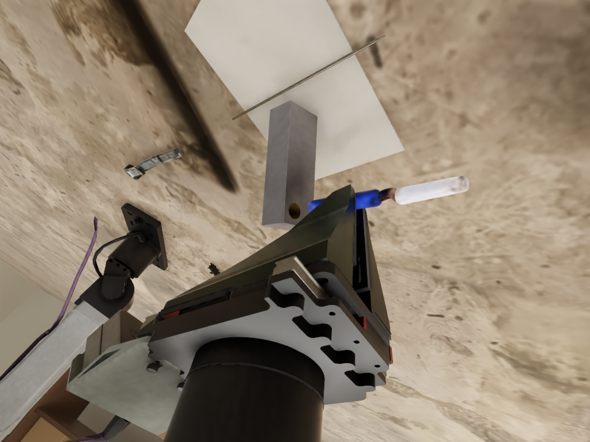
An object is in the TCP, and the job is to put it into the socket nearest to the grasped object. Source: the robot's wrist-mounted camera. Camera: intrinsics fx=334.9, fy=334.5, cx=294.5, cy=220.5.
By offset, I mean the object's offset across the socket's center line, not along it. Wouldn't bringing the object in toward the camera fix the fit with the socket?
Yes

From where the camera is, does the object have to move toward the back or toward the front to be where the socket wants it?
front
